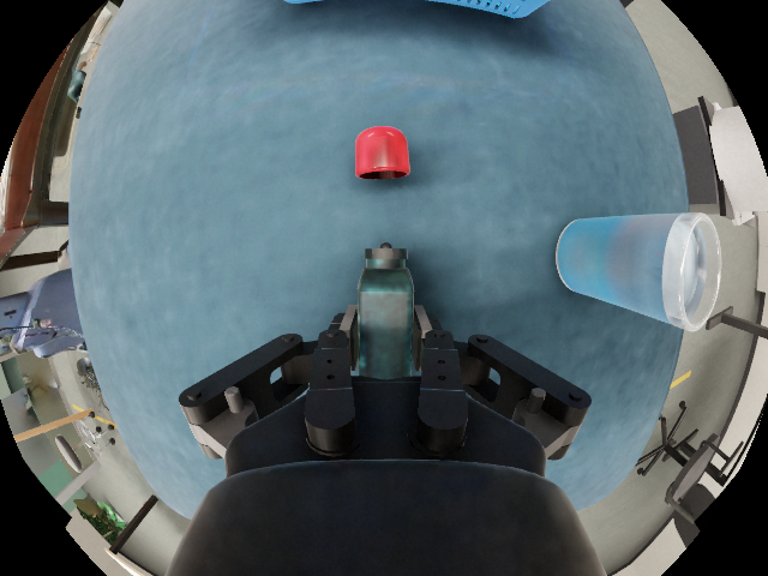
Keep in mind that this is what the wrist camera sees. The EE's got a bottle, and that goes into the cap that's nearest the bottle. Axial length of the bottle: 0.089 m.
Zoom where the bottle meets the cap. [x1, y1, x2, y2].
[260, 90, 580, 410]
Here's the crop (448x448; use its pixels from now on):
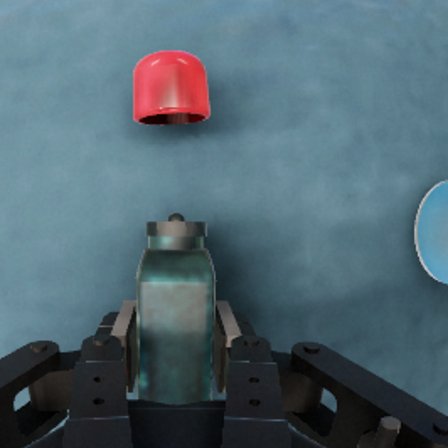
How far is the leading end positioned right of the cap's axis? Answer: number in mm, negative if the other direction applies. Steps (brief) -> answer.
Leading end at (176, 212), cap at (172, 119)
Gap along the axis ≈ 35.6 mm
Pushed straight in, it lands at (171, 120)
Its miss has a component of 0.4 px left
Scale that way ≈ 2.67 px/mm
Offset = 0.4 / 2.67 = 0.1 mm
Answer: -0.1
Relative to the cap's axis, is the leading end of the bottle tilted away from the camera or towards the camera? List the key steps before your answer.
Leading end at (176, 212)
50 mm back along its center line: (175, 339)
If it were straight, that would be at (182, 334)
The difference has a component of 5.4 px towards the camera
At about 0.93 px/mm, that's 5.4 / 0.93 = 5.8 mm
Its rear end leans asin(5.8 / 50) = 7° that way, so its leading end points away from the camera
Answer: away
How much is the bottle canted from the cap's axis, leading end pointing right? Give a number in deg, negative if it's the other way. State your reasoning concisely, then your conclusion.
Leading end at (176, 212)
50 mm back along its center line: (175, 339)
If it were straight, that would be at (182, 334)
The difference has a component of 6.8 px left
At about 2.48 px/mm, that's 6.8 / 2.48 = 2.7 mm
Its rear end leans asin(2.7 / 50) = 3° that way, so its leading end points right
Answer: 3
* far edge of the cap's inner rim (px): (172, 124)
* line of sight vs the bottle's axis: 87 deg
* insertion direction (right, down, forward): [-0.05, -0.97, -0.23]
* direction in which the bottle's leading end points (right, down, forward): [0.01, -0.99, -0.11]
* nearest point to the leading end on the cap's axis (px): (176, 212)
